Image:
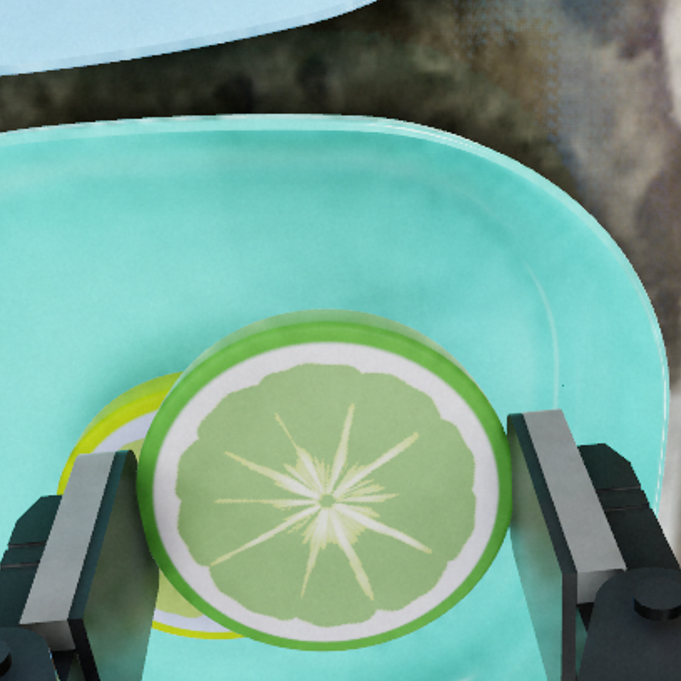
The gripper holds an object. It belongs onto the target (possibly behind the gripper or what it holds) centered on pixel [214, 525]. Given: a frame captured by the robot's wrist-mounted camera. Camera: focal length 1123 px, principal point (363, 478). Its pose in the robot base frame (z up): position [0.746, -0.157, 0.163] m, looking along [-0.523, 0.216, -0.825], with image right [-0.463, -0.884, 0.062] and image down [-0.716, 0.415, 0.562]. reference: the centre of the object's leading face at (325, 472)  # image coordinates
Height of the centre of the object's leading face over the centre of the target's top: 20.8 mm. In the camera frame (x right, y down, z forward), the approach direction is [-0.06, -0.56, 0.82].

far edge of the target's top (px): (216, 643)
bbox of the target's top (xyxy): [56, 392, 368, 640]
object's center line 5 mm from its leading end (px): (326, 490)
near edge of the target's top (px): (212, 388)
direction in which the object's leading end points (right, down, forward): [-0.05, -0.49, 0.87]
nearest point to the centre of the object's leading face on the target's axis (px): (208, 608)
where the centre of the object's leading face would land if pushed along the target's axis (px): (321, 396)
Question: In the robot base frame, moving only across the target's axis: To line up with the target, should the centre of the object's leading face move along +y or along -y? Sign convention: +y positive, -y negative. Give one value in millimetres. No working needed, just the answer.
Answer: 27.1
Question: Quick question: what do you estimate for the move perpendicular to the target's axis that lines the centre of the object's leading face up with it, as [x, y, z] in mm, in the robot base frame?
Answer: [-12.8, 27.1, 0.0]
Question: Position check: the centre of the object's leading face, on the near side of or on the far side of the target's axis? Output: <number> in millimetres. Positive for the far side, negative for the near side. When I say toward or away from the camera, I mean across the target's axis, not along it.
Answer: -25.0
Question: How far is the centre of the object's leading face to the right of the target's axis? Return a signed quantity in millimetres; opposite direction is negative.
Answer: 16.5
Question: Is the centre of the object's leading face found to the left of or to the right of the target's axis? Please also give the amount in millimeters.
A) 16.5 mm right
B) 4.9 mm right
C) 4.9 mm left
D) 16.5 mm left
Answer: A
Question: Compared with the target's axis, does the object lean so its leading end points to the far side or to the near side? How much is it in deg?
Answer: far side, 5°
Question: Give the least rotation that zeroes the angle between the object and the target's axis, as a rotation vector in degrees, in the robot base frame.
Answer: [-2, -5, 0]
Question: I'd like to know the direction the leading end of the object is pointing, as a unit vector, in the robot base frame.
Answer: [-0.08, 0.03, -1.00]
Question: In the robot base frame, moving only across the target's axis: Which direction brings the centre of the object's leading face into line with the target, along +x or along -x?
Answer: -x
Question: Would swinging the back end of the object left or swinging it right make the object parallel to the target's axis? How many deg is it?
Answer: right, 1°
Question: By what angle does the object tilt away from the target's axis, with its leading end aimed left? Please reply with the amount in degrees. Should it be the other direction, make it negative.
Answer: -1
